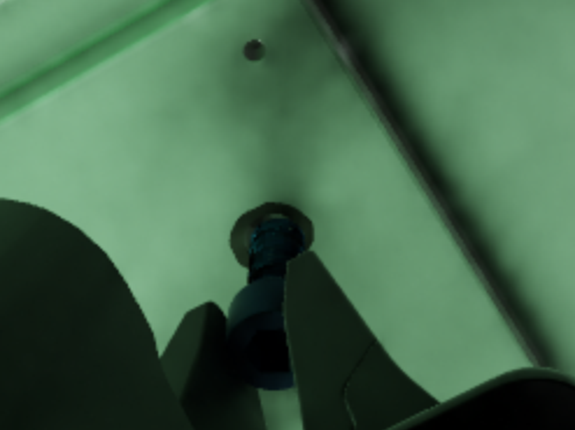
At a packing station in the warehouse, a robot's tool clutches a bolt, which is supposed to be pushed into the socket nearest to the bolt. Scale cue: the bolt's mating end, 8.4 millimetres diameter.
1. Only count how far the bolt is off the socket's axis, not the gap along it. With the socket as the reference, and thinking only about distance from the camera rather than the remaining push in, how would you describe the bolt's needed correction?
Further from the camera
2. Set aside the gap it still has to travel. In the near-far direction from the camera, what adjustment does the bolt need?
Move it farther from the camera.
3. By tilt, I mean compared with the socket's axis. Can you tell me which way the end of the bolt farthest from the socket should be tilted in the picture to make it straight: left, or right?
Right
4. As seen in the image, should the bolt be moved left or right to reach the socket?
Left
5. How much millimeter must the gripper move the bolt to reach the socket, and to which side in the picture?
0.8 mm to the left
